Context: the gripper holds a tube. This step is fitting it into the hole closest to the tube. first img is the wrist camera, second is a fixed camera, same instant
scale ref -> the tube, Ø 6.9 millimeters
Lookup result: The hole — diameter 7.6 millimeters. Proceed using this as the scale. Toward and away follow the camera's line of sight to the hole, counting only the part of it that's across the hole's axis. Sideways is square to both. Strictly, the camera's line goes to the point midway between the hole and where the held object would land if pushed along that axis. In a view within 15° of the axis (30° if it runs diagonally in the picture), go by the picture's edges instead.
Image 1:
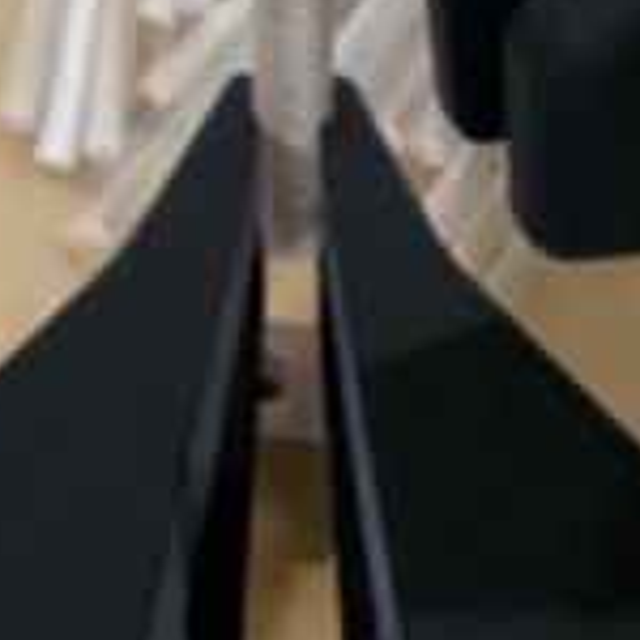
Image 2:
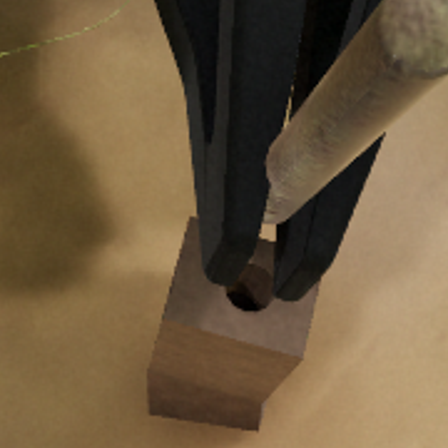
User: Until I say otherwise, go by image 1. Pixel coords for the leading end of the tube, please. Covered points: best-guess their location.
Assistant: (292, 239)
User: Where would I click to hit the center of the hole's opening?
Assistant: (256, 376)
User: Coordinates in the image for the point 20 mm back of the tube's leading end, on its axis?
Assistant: (292, 66)
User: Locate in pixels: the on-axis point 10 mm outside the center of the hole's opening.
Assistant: (258, 328)
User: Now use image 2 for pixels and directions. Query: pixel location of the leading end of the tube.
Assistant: (268, 197)
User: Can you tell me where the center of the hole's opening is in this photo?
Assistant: (250, 287)
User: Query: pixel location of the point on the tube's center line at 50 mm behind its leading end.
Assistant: (407, 46)
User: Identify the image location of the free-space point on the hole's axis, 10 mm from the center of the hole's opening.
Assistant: (261, 266)
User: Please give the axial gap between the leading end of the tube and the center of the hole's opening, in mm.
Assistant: 28.3 mm
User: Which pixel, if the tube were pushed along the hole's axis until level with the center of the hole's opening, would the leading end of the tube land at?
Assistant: (234, 271)
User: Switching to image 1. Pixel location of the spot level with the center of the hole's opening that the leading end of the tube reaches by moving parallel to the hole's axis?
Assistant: (280, 391)
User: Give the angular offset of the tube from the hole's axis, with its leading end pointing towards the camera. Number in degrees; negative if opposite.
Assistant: 9
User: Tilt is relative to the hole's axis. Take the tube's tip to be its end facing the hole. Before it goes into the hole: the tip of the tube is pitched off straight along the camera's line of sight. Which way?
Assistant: Toward the lens
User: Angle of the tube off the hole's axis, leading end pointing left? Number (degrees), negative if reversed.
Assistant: -3
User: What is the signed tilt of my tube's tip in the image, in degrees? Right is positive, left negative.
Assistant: 3°
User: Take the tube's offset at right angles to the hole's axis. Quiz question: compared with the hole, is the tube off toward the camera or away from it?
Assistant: Toward it
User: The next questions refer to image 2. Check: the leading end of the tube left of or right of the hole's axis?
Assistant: left
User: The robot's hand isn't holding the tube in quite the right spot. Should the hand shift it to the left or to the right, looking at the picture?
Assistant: It should shift it to the right.
